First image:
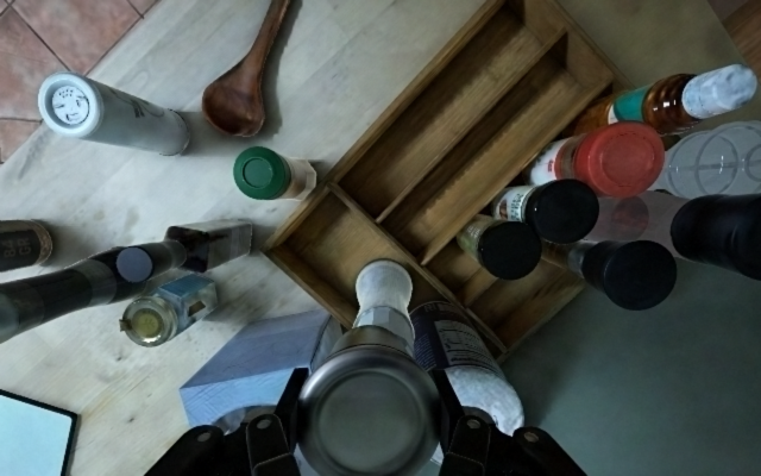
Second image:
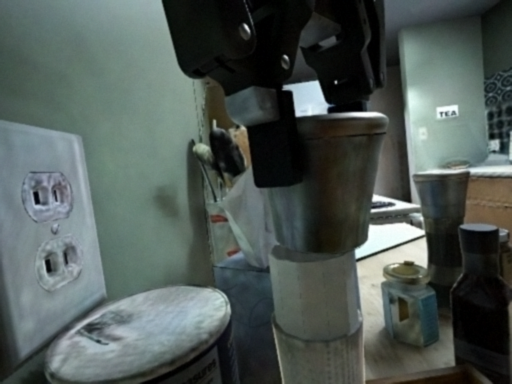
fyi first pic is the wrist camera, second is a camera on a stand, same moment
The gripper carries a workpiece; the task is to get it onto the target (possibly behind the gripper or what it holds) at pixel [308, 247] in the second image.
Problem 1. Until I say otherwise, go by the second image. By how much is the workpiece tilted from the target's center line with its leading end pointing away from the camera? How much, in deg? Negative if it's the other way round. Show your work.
If it were straight, the workpiece would be seen about 75° from end-on
It's seen about 69° from end-on
Its rear end leans 75 - 69 = 6° nearer to the camera, so its leading end points further from the camera
Answer: +6
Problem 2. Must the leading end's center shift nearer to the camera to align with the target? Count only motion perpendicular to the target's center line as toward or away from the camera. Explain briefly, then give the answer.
The second image: leading end at [319, 235], target at [308, 247]
The first image: leading end at [369, 362], target at [382, 362]
Let g be the gap along the axis, d the offset away from the second image's camera, and s the offset to the right in the second image
s ≈ 6.3 mm
In the second image it looks 6.0 mm out along the axis: 0.96 g + 0.29 d - 0.01 s = 6.0
In the first image it looks -8.2 mm across the axis (right is positive): -0.83 d - 0.55 s = -8.2
Solving: g = 4.6 mm, d = 5.7 mm
Answer: yes
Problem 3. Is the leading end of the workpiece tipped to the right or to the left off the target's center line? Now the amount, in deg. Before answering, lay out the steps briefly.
Leading end at [319, 235]
50 mm back along its center line: [316, 142]
If it were straight, that would be at [309, 143]
The difference has a component of 6.4 px to the right
At about 1.99 px/mm, that's 6.4 / 1.99 = 3.2 mm
Its rear end leans asin(3.2 / 50) = 4° that way, so its leading end points to the left
Answer: 4° left
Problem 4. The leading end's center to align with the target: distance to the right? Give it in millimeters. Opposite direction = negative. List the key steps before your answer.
Leading end at [319, 235], target at [308, 247]
Gap along the axis ≈ 4.6 mm
Pushed straight on, it lands at [320, 244]
Its miss has a component of 12.1 px to the right
Scale that way ≈ 1.91 px/mm
Offset = 12.1 / 1.91 = 6.3 mm
Answer: -6.3
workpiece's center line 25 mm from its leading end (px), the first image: [369, 382]
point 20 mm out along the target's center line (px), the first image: [381, 381]
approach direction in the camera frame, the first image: [0.02, -0.14, 0.99]
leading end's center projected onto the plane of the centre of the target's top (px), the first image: [369, 358]
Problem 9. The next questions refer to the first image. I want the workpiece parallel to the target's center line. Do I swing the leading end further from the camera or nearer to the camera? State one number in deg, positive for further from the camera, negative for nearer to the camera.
-7
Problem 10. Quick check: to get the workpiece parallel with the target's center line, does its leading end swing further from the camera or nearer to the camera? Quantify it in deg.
7° nearer
